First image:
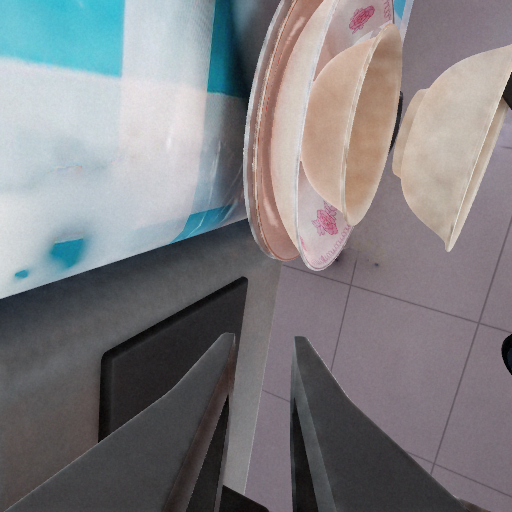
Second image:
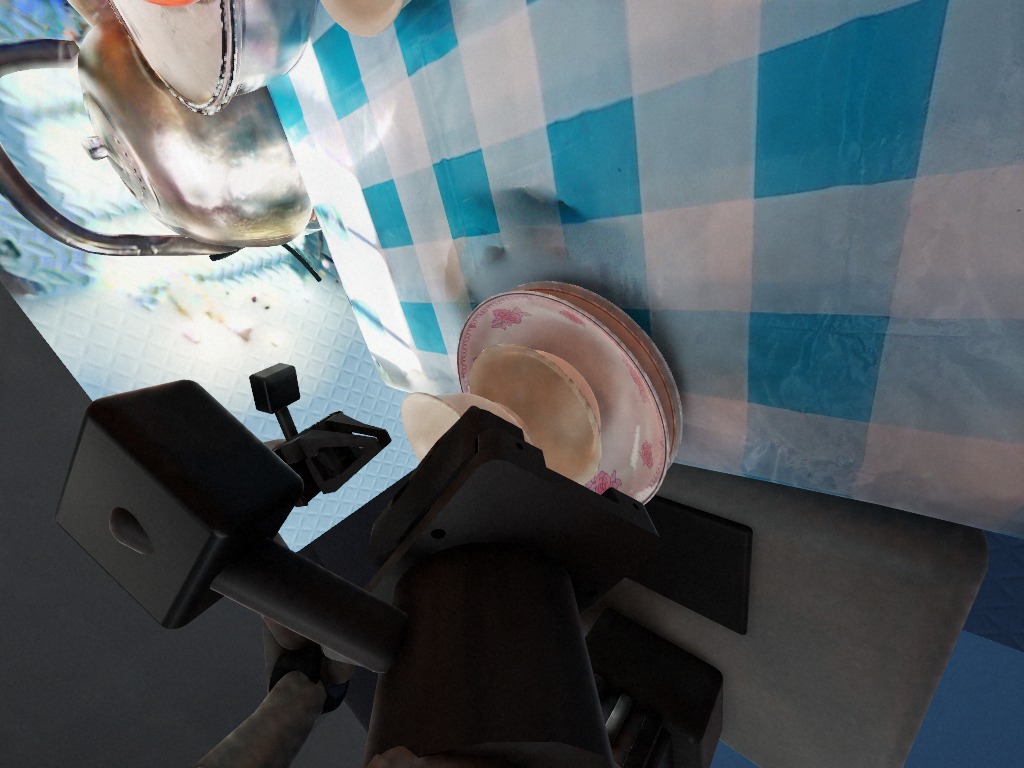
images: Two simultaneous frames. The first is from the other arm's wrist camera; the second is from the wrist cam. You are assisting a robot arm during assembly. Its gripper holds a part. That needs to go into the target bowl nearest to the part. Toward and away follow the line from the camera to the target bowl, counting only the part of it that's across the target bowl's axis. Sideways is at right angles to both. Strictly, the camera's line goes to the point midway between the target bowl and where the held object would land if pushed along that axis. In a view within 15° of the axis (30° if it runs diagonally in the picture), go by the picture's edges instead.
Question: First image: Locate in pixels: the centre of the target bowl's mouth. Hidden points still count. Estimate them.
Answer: (375, 130)
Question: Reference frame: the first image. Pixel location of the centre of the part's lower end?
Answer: (408, 133)
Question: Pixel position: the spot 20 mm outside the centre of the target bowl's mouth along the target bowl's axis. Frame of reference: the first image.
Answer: (409, 135)
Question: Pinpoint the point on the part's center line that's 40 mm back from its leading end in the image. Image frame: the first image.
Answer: (481, 149)
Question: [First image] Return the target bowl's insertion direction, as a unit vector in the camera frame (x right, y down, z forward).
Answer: [-0.89, -0.26, 0.39]
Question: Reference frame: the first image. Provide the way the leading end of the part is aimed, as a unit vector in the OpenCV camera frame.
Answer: [-0.85, -0.33, 0.41]
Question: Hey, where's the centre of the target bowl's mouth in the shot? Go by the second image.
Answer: (528, 419)
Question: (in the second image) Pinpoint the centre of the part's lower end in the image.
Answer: (508, 432)
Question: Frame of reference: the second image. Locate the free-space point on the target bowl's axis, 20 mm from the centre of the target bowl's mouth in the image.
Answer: (509, 435)
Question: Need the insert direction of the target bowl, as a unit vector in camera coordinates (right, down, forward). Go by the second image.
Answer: [0.64, -0.46, 0.61]
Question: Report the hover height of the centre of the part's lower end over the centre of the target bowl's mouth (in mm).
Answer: 19.2 mm
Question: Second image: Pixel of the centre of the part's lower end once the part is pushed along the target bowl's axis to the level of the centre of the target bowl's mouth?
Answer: (526, 418)
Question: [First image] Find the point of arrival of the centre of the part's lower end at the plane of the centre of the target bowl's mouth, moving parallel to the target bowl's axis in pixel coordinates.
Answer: (375, 128)
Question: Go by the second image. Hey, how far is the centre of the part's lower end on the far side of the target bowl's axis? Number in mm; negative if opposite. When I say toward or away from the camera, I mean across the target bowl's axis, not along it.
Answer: +0.2
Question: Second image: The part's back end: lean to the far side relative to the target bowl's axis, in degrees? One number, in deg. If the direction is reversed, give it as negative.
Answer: +5
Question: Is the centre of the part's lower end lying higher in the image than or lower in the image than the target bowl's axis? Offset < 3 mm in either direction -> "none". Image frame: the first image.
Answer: none
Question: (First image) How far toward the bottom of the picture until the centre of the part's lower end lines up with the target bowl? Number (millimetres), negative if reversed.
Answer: +1.1
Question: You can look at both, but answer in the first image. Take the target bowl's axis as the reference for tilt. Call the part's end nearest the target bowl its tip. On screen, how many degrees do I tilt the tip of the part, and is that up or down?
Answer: 4°, down
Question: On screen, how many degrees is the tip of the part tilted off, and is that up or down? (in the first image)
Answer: 4°, up
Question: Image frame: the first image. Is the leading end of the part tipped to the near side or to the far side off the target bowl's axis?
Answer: far side
